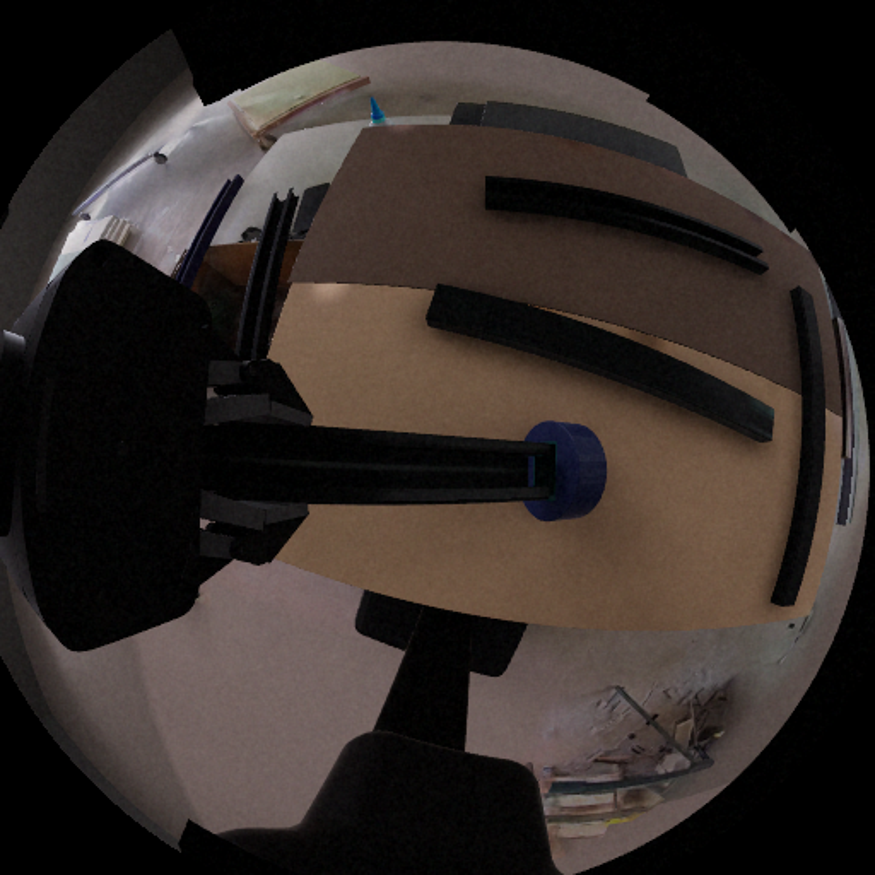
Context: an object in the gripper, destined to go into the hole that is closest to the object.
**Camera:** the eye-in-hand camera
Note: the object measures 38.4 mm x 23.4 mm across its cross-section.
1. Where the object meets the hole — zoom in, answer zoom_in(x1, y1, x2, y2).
zoom_in(270, 340, 570, 640)
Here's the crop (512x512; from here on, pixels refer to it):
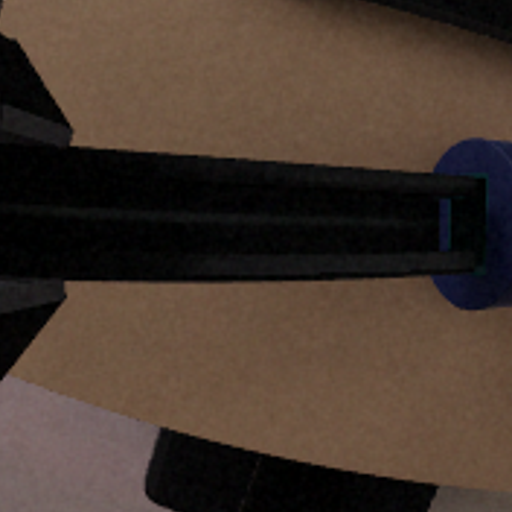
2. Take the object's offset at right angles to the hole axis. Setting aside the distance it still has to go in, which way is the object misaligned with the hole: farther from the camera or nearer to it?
Nearer
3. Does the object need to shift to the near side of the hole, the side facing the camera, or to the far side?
far
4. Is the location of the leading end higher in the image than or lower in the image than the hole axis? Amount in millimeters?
0 mm
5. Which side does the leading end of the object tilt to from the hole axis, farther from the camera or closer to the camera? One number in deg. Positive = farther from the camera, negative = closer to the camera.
+4
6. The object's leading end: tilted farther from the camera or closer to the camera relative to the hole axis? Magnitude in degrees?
Farther, 4 deg
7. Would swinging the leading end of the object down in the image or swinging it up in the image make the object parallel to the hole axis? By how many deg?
0 deg
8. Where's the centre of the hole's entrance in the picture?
(467, 224)
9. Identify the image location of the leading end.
(456, 225)
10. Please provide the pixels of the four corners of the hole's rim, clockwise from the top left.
(451, 179), (486, 177), (483, 273), (448, 267)
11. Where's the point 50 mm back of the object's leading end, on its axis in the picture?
(353, 224)
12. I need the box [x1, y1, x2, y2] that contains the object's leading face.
[437, 176, 475, 274]
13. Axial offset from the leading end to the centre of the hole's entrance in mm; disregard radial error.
12 mm
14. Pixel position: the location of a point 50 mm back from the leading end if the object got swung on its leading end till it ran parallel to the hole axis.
(348, 224)
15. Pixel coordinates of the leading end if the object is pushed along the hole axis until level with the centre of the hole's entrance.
(478, 225)
